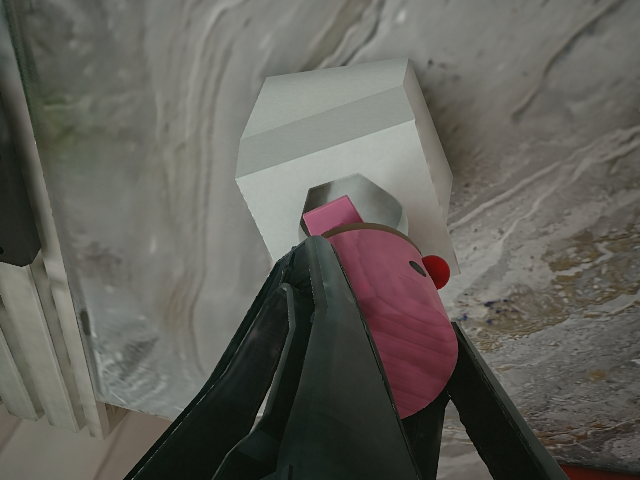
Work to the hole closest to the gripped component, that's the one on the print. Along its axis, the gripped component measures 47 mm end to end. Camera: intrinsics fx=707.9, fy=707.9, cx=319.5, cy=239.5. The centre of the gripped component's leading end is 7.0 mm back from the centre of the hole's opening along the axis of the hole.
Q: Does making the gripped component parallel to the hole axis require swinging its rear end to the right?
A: No

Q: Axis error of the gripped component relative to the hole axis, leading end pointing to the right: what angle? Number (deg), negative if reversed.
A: -4

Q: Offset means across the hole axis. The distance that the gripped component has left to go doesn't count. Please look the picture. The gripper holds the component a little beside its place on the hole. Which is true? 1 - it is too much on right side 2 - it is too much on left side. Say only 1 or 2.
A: 2

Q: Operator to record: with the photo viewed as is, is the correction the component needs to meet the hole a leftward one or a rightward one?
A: Rightward

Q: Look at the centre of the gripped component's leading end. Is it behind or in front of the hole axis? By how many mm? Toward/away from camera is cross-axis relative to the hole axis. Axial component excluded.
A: 0.3 mm in front

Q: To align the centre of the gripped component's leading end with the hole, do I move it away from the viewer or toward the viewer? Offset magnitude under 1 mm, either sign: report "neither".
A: neither
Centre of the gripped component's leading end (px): [347, 246]
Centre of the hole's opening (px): [353, 232]
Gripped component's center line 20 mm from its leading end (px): [359, 292]
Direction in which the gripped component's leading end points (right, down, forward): [-0.10, -0.52, 0.85]
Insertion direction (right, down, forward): [-0.04, -0.54, 0.84]
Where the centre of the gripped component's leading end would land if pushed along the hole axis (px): [346, 232]
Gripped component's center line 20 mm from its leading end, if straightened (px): [354, 294]
